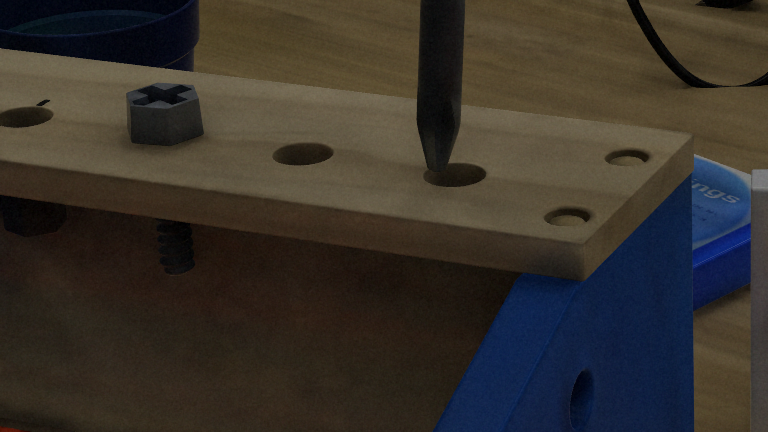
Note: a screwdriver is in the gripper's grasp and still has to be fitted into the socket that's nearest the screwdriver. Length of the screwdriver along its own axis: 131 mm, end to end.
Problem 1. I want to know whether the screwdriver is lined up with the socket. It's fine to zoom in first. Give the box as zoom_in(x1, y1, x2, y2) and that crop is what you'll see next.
zoom_in(360, 10, 560, 210)
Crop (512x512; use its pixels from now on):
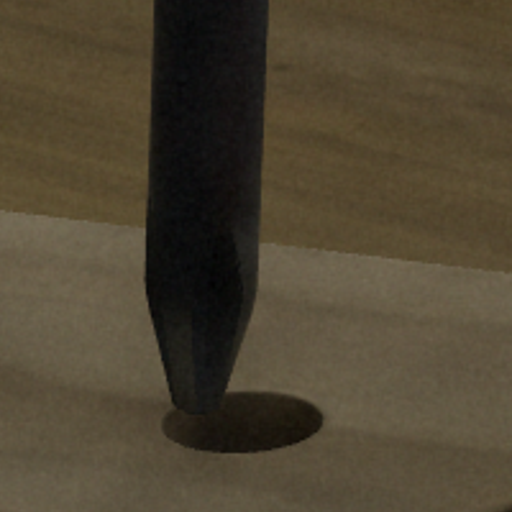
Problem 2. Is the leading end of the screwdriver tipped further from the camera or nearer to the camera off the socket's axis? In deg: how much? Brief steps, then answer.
If it were straight, the screwdriver would be seen about 68° from end-on
It's seen about 70° from end-on
Its top leans 70 - 68 = 2° further from the camera, so its leading end points nearer to the camera
=> Nearer, 2°
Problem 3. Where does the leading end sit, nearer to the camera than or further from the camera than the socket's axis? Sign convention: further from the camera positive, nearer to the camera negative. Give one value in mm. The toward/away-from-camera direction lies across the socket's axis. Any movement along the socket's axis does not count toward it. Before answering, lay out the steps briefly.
Leading end at (196, 409), socket at (242, 421)
Gap along the axis ≈ 2.4 mm
Pushed straight in, it lands at (197, 433)
Its miss has a component of 10.5 px nearer to the camera
Scale that way ≈ 4.15 px/mm
Offset = 10.5 / 4.15 = 2.5 mm
=> -2.5
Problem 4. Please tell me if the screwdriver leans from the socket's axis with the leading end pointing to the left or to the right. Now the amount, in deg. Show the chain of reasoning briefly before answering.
Leading end at (196, 409)
30 mm back along its center line: (207, 95)
If it were straight, that would be at (181, 99)
The difference has a component of 26.4 px to the right
At about 11.15 px/mm, that's 26.4 / 11.15 = 2.4 mm
Its top leans asin(2.4 / 30) = 5° that way, so its leading end points to the left
=> Left, 5°
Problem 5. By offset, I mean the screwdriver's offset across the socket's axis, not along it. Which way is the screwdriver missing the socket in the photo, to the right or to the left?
It's missing it to the left.
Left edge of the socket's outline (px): (161, 424)
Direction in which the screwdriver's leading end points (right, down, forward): [-0.03, 0.93, 0.36]
